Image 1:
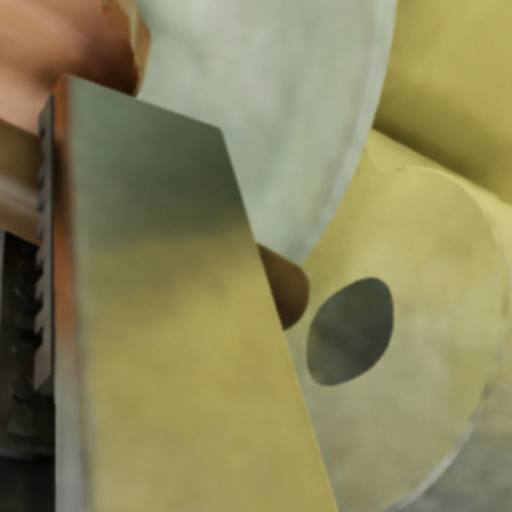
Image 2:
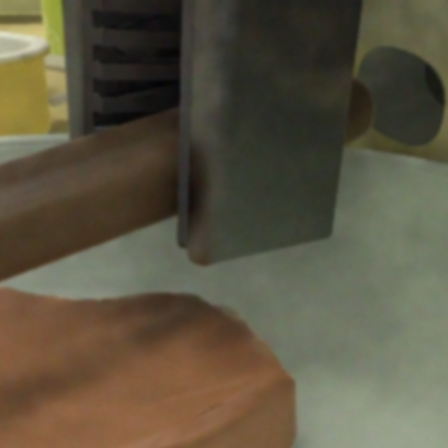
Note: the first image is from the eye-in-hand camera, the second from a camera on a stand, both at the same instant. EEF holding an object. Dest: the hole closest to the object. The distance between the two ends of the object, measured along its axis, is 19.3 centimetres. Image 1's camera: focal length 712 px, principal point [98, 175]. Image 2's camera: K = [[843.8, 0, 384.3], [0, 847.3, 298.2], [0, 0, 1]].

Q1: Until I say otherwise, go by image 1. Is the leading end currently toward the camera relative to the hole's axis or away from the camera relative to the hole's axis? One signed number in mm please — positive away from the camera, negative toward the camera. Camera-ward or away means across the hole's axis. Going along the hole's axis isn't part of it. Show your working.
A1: Image 1: leading end at [291, 308], hole at [347, 331]
Image 2: leading end at [351, 100], hole at [399, 96]
Let g be the gap along the axis, d the offset away from image 1's camera, and s the offset downward in image 1
s ≈ 0.2 mm
In image 1 it looks 7.8 mm out along the axis: 0.82 g + 0.58 d = 7.8
In image 2 it looks -1.7 mm across the axis (down is positive): 0.92 d - 0.38 s = -1.7
Solving: g = 10.8 mm, d = -1.8 mm
So: -1.8

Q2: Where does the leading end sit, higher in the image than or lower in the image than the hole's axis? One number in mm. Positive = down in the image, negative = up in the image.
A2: 0.2
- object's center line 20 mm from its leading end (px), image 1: [168, 252]
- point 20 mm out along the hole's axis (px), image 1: [231, 280]
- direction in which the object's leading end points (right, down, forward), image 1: [0.88, 0.41, 0.22]
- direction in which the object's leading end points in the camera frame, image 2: [0.62, -0.38, 0.69]
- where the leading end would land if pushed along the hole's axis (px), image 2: [393, 87]
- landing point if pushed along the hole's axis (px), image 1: [353, 336]
